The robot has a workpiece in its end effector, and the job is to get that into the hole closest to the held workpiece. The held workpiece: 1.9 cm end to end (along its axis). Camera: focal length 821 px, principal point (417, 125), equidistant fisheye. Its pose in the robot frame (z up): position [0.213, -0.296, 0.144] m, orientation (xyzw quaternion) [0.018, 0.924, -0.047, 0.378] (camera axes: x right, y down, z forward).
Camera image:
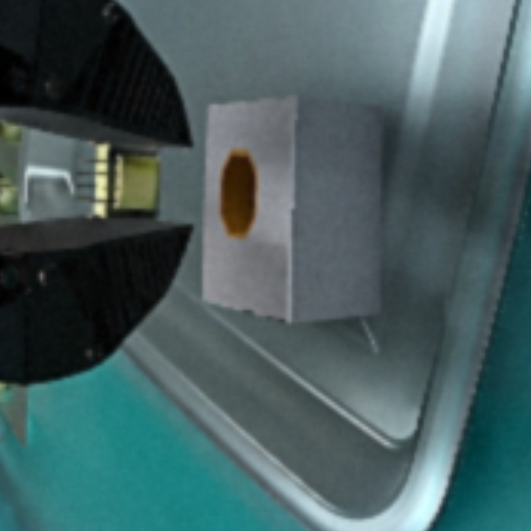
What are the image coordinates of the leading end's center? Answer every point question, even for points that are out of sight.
(154, 183)
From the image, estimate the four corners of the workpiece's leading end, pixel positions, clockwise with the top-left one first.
(149, 147), (162, 147), (159, 220), (146, 218)
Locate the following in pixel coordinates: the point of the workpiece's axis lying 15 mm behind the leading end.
(99, 180)
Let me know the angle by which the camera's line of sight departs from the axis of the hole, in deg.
57°
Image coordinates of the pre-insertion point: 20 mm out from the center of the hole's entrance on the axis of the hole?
(167, 191)
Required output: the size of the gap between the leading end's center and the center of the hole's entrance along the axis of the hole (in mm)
20 mm
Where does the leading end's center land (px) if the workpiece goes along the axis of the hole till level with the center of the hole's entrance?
(223, 186)
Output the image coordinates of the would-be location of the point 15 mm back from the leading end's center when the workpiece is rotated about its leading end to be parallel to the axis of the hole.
(98, 181)
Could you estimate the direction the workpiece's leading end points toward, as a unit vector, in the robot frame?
[0.02, 0.01, -1.00]
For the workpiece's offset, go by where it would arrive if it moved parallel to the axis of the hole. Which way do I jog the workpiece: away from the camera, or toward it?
toward
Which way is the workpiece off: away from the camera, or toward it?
away
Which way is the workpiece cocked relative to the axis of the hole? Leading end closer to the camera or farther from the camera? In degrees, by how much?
farther, 1°
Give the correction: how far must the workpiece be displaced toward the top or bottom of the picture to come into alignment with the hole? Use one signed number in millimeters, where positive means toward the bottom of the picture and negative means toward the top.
+2 mm
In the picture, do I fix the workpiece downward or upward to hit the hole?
Fix it downward in the picture.
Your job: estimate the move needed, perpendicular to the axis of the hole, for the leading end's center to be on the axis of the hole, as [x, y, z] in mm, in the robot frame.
[-6.9, 2.0, 0.0]
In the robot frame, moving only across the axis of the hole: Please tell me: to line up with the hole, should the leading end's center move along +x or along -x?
-x
